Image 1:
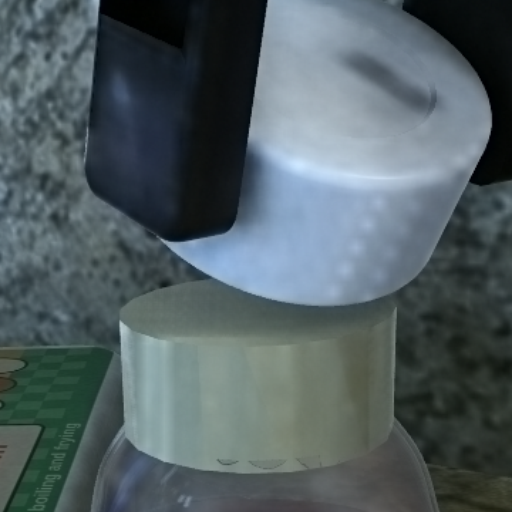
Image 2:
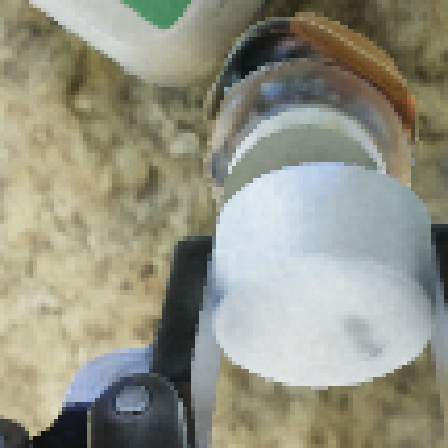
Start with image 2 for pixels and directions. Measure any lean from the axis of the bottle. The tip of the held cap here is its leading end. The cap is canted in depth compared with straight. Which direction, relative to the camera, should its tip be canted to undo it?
Away from the camera
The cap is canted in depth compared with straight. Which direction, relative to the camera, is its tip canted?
Toward the camera
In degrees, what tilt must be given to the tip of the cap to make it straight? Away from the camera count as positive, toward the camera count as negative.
+34°
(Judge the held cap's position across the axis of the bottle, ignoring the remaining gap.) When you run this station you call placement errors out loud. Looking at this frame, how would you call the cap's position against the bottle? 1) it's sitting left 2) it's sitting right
2
